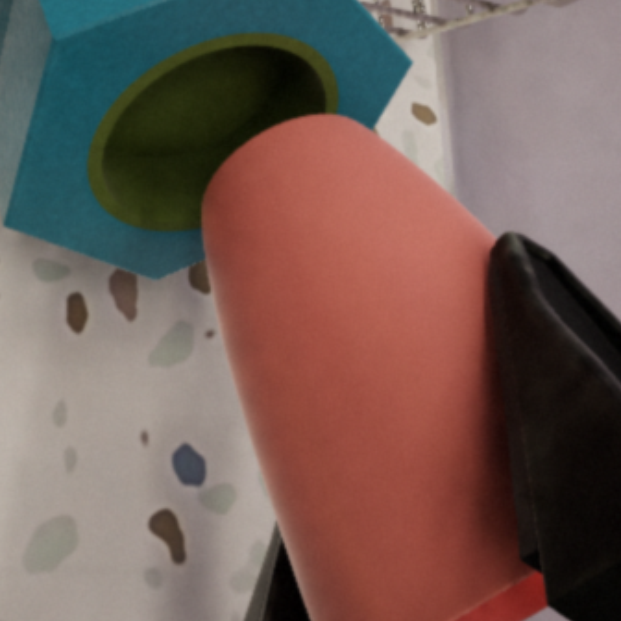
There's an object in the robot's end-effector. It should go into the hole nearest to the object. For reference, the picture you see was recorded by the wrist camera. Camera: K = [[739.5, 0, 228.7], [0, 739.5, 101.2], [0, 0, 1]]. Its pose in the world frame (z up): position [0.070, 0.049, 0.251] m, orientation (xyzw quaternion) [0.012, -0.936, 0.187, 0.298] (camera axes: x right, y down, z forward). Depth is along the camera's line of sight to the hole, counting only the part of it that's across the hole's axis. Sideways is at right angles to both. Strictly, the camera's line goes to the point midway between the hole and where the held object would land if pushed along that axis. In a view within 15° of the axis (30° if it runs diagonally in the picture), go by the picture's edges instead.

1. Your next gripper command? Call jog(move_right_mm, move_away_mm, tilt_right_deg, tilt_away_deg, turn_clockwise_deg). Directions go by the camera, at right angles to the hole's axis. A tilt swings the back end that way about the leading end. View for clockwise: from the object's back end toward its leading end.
jog(-11.0, -14.7, 0, 0, 0)

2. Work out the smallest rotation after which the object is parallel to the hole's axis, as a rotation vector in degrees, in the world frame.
[0, 0, 0]

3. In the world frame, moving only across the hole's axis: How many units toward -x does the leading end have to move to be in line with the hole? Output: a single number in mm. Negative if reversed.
-18.3

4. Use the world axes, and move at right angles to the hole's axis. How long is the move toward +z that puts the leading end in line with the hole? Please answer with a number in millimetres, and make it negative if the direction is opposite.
1.4

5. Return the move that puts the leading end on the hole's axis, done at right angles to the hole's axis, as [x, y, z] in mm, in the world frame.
[18.3, -0.4, 1.4]
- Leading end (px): (287, 181)
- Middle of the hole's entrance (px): (219, 141)
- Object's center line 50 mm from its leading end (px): (377, 335)
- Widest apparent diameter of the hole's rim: 240 px
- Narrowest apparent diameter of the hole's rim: 154 px
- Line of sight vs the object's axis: 56 degrees
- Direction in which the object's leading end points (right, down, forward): [-0.37, -0.65, 0.67]
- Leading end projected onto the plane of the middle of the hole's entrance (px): (269, 151)
